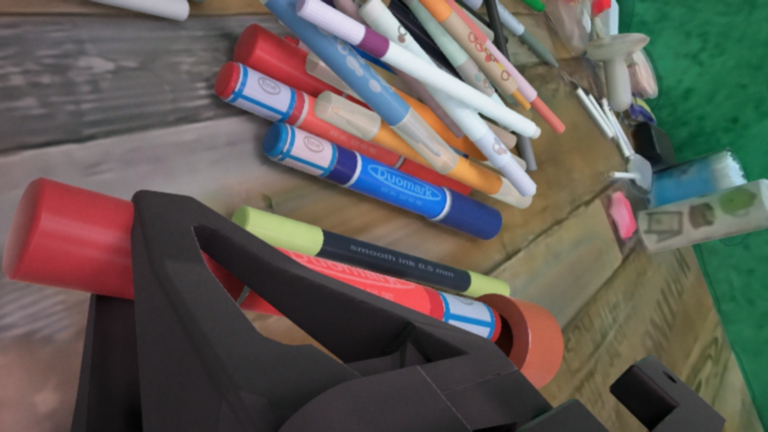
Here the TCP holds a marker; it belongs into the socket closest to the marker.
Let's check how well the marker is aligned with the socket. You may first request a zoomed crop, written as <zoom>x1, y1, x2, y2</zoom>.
<zoom>410, 250, 550, 390</zoom>
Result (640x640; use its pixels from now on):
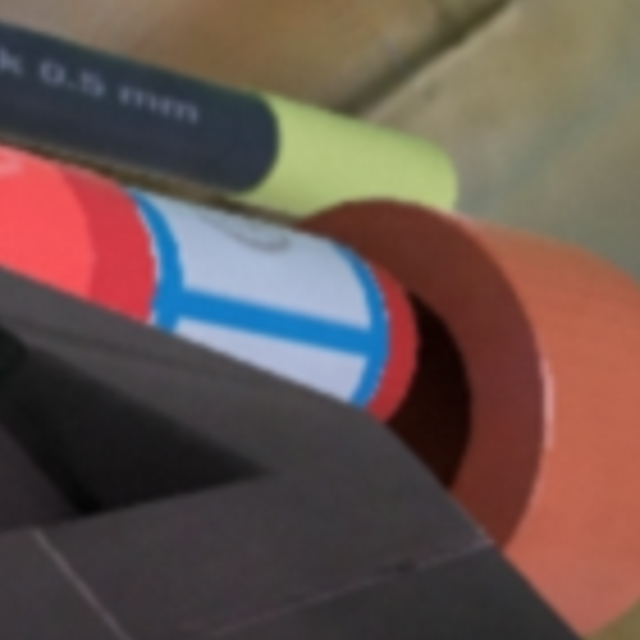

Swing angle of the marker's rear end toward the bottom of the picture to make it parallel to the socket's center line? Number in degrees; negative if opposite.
+1

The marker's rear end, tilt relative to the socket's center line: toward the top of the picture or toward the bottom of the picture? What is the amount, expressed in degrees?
1° up

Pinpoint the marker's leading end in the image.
(349, 349)

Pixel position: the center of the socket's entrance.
(360, 410)

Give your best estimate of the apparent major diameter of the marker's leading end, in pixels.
182

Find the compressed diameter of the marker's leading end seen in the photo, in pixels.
147

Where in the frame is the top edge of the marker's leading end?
(362, 259)

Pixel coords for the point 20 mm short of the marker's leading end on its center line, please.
(184, 314)

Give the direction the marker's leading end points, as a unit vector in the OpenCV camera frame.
[0.71, 0.25, 0.65]

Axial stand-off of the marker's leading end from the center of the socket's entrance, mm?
2.8 mm

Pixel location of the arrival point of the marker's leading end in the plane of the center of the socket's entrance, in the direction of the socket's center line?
(370, 353)

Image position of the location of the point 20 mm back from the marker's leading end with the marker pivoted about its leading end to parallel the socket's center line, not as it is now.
(185, 317)
